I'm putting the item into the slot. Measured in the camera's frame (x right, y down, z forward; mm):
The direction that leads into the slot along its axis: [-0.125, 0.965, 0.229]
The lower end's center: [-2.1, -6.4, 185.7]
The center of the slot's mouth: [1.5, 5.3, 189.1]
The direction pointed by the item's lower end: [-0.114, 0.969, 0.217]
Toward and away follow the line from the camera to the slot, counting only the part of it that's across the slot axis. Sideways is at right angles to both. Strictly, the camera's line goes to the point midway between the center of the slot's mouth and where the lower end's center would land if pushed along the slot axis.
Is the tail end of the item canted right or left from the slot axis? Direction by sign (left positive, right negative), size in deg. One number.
1
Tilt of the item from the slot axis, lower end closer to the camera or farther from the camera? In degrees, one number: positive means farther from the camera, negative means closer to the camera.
-1
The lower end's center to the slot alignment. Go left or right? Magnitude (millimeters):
5.1 mm right
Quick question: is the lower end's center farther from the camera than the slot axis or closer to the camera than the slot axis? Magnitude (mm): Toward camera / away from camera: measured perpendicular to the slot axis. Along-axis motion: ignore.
0.7 mm closer
